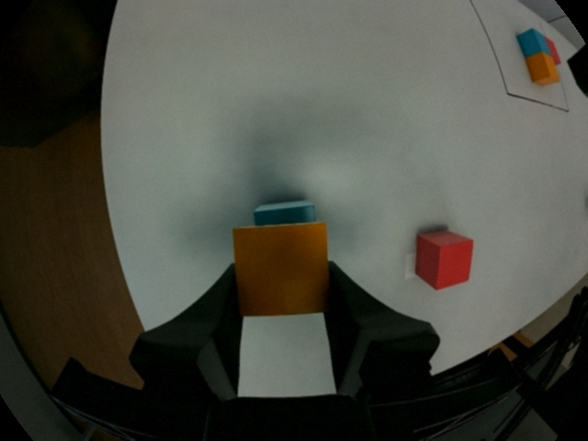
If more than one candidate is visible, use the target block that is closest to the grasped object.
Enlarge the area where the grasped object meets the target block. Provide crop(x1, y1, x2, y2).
crop(180, 150, 360, 330)
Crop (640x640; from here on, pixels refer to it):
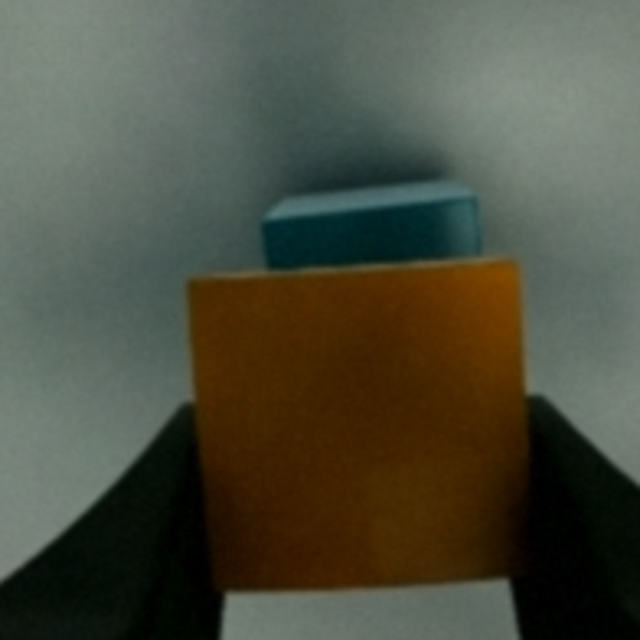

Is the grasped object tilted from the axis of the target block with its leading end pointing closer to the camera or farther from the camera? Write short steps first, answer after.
Leading end at x=366, y=385
30 mm back along its center line: x=362, y=420
If it were straight, that would be at x=365, y=458
The difference has a component of 36.7 px closer to the camera
At about 6.96 px/mm, that's 36.7 / 6.96 = 5.3 mm
Its tail end leans asin(5.3 / 30) = 10° that way, so its leading end points farther from the camera
Final answer: Farther

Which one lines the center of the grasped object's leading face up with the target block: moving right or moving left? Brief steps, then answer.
Leading end at x=366, y=385, target block at x=379, y=314
Gap along the axis ≈ 20.1 mm
Pushed straight on, it lands at x=367, y=351
Its miss has a component of 12.6 px left
Scale that way ≈ 5.3 px/mm
Offset = 12.6 / 5.3 = 2.4 mm
Final answer: Right

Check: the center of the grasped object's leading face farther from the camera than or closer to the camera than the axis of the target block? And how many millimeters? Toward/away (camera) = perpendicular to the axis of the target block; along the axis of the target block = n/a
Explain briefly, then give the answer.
Leading end at x=366, y=385, target block at x=379, y=314
Gap along the axis ≈ 20.1 mm
Pushed straight on, it lands at x=367, y=351
Its miss has a component of 37.2 px farther from the camera
Scale that way ≈ 5.11 px/mm
Offset = 37.2 / 5.11 = 7.3 mm
Final answer: 7.3 mm farther

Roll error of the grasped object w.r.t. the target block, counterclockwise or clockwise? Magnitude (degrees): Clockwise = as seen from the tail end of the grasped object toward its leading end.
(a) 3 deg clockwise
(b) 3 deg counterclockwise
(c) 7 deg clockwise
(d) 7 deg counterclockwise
a

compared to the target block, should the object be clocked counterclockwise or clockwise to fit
counterclockwise

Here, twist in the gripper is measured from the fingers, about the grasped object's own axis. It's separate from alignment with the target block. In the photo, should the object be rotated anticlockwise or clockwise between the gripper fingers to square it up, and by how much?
It should be rotated 3° clockwise between the fingers.

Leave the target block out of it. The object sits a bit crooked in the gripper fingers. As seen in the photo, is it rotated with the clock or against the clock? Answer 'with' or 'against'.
against
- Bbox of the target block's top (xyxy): [258, 195, 496, 425]
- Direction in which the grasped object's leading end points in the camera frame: [-0.03, 0.01, 1.00]
